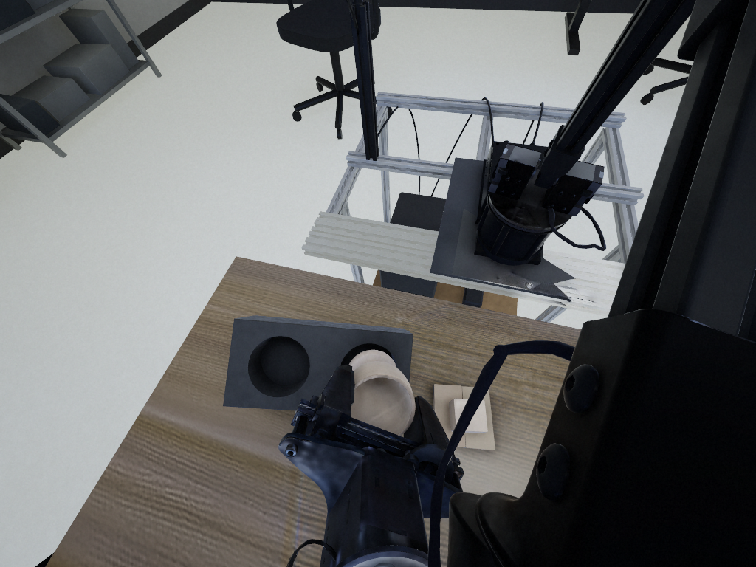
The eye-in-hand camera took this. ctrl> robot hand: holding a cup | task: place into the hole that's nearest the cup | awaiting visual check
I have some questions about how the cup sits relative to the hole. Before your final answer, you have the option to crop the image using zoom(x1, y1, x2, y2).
zoom(300, 290, 440, 430)
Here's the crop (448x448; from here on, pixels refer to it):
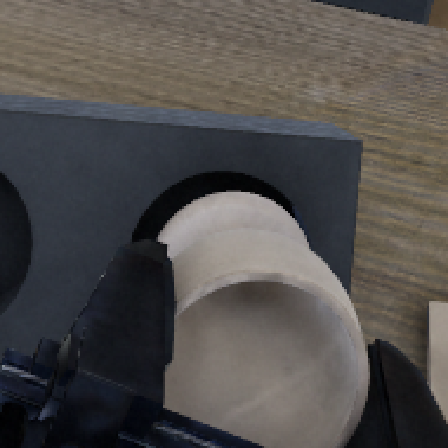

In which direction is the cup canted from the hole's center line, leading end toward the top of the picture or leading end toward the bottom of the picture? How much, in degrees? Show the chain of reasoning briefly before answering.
Leading end at [230, 269]
50 mm back along its center line: [250, 365]
If it were straight, that would be at [245, 332]
The difference has a component of 34.5 px toward the bottom of the picture
At about 4.92 px/mm, that's 34.5 / 4.92 = 7.0 mm
Its tail end leans asin(7.0 / 50) = 8° that way, so its leading end points toward the top of the picture
=> up, 8°

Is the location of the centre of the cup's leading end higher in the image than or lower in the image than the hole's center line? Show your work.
Leading end at [230, 269], hole at [221, 266]
Gap along the axis ≈ 13.6 mm
Pushed straight in, it lands at [227, 257]
Its miss has a component of 9.7 px toward the top of the picture
Scale that way ≈ 3.67 px/mm
Offset = 9.7 / 3.67 = 2.6 mm
=> higher

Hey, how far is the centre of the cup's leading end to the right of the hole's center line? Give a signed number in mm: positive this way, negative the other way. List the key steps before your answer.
Leading end at [230, 269], hole at [221, 266]
Gap along the axis ≈ 13.6 mm
Pushed straight in, it lands at [227, 257]
Its miss has a component of 6.4 px to the right
Scale that way ≈ 3.59 px/mm
Offset = 6.4 / 3.59 = 1.8 mm
=> 1.8

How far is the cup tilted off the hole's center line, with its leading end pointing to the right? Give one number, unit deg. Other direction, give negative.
-1

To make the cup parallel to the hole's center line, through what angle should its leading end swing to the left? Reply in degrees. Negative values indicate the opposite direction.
-1
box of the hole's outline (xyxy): [126, 171, 313, 363]
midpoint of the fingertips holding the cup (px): [250, 330]
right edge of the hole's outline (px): [314, 264]
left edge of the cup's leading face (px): [148, 272]
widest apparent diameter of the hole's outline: 194 px
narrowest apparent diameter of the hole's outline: 186 px
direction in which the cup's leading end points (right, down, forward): [-0.11, -0.08, 0.99]
